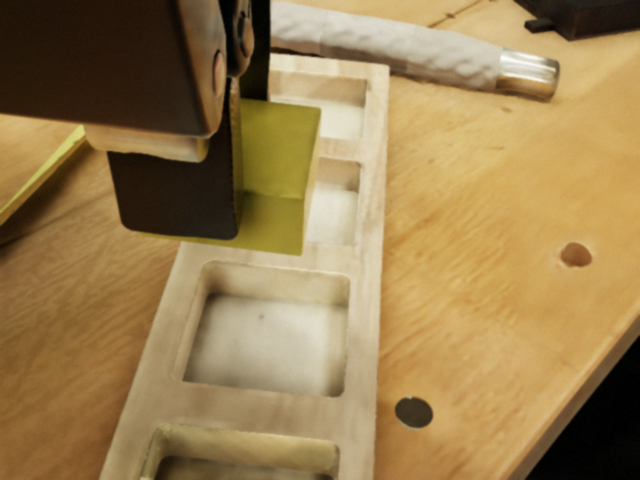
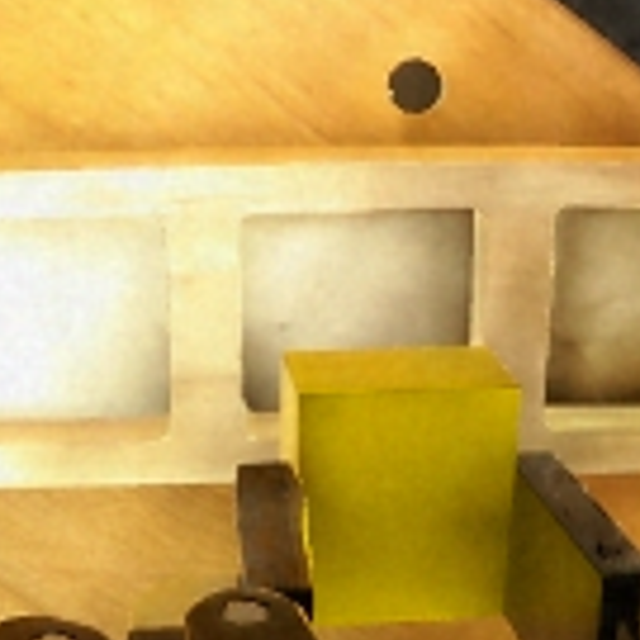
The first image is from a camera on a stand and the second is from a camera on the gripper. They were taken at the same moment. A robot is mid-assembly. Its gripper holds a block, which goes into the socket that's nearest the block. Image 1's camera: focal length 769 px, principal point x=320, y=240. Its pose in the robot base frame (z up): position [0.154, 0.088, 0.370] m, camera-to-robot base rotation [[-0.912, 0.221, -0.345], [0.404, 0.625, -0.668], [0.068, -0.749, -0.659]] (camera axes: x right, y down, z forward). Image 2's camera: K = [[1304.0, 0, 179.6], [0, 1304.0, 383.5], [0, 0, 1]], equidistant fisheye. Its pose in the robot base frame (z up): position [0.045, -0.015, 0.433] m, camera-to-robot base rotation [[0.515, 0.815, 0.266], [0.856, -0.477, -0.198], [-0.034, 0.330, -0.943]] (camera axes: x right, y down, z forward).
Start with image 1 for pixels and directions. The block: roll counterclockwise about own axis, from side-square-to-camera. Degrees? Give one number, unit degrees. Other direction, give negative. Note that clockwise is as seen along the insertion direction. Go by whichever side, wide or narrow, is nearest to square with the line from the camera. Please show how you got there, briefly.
Across its leading end, its midline runs from x=156, y=189 to x=311, y=209
Square to the camera, that would run from x=154, y=199 to x=311, y=198
So it's rolled about 11° clockwise
Answer: -11

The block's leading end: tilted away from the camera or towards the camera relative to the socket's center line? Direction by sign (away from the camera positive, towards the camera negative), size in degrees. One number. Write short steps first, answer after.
Leading end at x=233, y=199
10 mm back along its center line: x=233, y=162
If it were straight, that would be at x=233, y=159
The difference has a component of 2.3 px towards the camera
At about 2.96 px/mm, that's 2.3 / 2.96 = 0.8 mm
Its rear end leans asin(0.8 / 10) = 5° that way, so its leading end points away from the camera
Answer: 5

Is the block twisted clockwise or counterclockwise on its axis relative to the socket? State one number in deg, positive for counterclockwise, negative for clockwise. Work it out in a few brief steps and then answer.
Across its leading end, its midline runs from x=156, y=189 to x=311, y=209
Matched to the socket, that would run from x=156, y=190 to x=311, y=208
So it's rolled about 1° clockwise
Answer: -1

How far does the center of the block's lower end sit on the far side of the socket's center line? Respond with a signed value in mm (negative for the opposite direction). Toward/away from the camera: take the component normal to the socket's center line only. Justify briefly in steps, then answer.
Image 1: leading end at x=233, y=199, socket at x=267, y=323
Image 2: leading end at x=383, y=460, socket at x=361, y=326
Let g be the gap along the axis, d the offset away from image 1's camera, and s the offset to the right in image 1
s ≈ -7.9 mm
In image 1 it looks 25.4 mm out along the axis: 0.67 g + 0.74 d + 0.02 s = 25.4
In image 2 it looks -3.0 mm across the axis (right is positive): -0.98 d + 0.17 s = -3.0
Solving: g = 36.3 mm, d = 1.7 mm
Answer: 1.7
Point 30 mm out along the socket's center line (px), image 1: x=271, y=227
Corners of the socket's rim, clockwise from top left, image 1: x=204, y=259, x=352, y=275, x=343, y=399, x=168, y=380
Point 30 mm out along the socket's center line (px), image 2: x=383, y=389
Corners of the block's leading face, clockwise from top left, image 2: x=281, y=350, x=489, y=343, x=475, y=562, x=279, y=572
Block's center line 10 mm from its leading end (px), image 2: x=397, y=489
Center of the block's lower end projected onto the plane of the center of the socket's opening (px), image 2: x=358, y=374
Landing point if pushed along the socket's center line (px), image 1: x=234, y=318

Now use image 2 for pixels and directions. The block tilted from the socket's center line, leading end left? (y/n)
Yes
